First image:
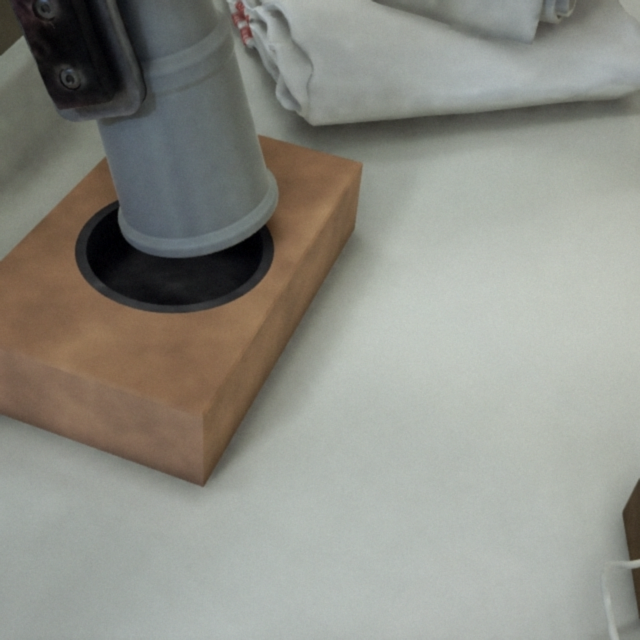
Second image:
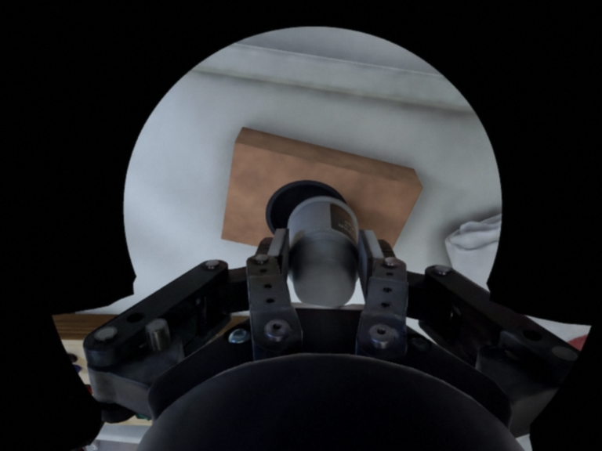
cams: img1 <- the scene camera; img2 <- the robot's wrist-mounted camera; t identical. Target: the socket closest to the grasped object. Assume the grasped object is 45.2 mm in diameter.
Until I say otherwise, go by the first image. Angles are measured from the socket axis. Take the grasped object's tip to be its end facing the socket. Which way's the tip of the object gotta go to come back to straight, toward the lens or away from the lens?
Away
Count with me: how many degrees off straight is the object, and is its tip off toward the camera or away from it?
3 degrees, toward the camera.
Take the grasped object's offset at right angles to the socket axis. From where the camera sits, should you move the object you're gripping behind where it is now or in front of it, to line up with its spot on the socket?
In front
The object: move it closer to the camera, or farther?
Closer
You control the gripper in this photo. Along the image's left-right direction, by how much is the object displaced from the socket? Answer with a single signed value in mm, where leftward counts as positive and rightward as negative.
-6.8 mm
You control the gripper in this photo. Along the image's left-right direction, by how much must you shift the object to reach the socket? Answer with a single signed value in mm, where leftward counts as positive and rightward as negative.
+6.8 mm
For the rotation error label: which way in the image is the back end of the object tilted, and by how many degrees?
Left, 13°
